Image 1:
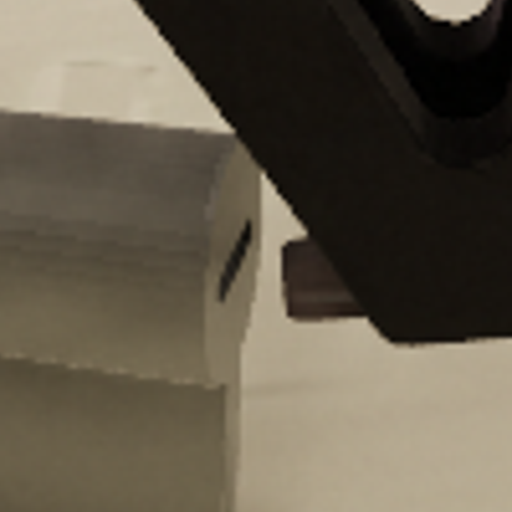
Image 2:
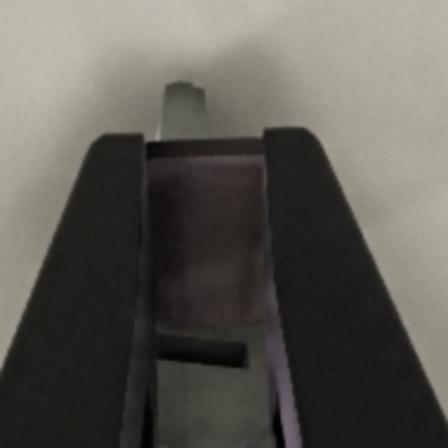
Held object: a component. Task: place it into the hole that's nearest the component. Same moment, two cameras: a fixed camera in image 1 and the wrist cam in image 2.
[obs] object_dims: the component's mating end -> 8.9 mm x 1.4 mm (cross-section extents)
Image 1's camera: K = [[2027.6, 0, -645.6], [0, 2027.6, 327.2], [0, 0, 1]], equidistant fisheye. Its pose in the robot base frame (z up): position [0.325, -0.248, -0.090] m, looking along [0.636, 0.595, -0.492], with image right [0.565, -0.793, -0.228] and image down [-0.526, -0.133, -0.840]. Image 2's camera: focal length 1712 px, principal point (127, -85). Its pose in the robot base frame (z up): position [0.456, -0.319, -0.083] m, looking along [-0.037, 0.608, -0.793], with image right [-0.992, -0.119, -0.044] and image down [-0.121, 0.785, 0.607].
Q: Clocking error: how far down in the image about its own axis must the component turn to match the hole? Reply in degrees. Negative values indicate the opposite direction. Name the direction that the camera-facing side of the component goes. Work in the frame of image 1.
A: -1
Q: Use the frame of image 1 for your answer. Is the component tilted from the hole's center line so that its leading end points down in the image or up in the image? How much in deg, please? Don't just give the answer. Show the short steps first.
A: Leading end at (280, 280)
10 mm back along its center line: (424, 267)
If it were straight, that would be at (423, 299)
The difference has a component of 31.7 px up in the image
At about 15.25 px/mm, that's 31.7 / 15.25 = 2.1 mm
Its tail end leans asin(2.1 / 10) = 12° that way, so its leading end points down in the image
So: 12° down
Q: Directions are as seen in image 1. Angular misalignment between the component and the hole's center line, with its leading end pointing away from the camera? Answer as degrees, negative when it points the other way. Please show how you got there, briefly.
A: If it were straight, the component would be seen about 79° from end-on
It's seen about 85° from end-on
Its tail end leans 85 - 79 = 6° farther from the camera, so its leading end points closer to the camera
So: -6
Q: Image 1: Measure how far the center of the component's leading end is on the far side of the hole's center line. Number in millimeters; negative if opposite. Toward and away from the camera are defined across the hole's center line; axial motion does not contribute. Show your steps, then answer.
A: Image 1: leading end at (280, 280), hole at (235, 261)
Image 2: leading end at (212, 320), hole at (182, 349)
Let g be the gap along the axis, d the offset away from image 1's camera, and s the offset downward in image 1
s ≈ 0.8 mm
In image 1 it looks 3.3 mm out along the axis: 0.98 g + 0.21 d = 3.3
In image 2 it looks 1.7 mm across the axis (right is positive): -0.92 d + 0.39 s = 1.7
Solving: g = 3.7 mm, d = -1.5 mm
So: -1.5
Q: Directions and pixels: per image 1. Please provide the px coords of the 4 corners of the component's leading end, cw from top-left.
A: (281, 238), (283, 256), (279, 323), (277, 305)
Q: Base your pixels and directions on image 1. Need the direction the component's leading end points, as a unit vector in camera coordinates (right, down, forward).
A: [-0.85, 0.08, 0.52]
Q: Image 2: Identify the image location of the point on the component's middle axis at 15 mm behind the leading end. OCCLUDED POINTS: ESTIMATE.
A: (203, 196)
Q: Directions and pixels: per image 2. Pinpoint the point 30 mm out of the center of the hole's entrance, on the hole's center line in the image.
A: (248, 46)
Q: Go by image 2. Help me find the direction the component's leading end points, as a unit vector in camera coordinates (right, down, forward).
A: [0.08, 0.71, 0.70]
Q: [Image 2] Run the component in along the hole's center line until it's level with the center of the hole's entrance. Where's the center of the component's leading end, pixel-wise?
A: (205, 352)
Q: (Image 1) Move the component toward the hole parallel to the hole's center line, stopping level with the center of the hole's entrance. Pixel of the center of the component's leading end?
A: (229, 273)
